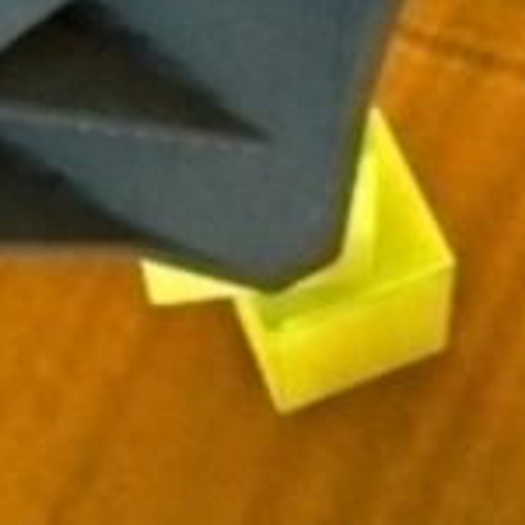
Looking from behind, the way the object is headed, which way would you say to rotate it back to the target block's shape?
Counterclockwise.

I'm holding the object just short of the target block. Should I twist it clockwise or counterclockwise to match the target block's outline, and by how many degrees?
Counterclockwise, 15 degrees.

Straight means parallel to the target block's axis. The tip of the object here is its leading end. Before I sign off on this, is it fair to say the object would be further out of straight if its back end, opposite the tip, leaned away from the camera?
Yes

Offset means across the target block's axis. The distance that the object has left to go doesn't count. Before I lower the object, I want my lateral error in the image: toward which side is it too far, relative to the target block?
The left.

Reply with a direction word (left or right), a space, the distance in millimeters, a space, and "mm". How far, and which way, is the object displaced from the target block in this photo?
left 9.5 mm

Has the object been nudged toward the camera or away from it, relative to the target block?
Toward it

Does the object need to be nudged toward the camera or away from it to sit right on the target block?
Away from it
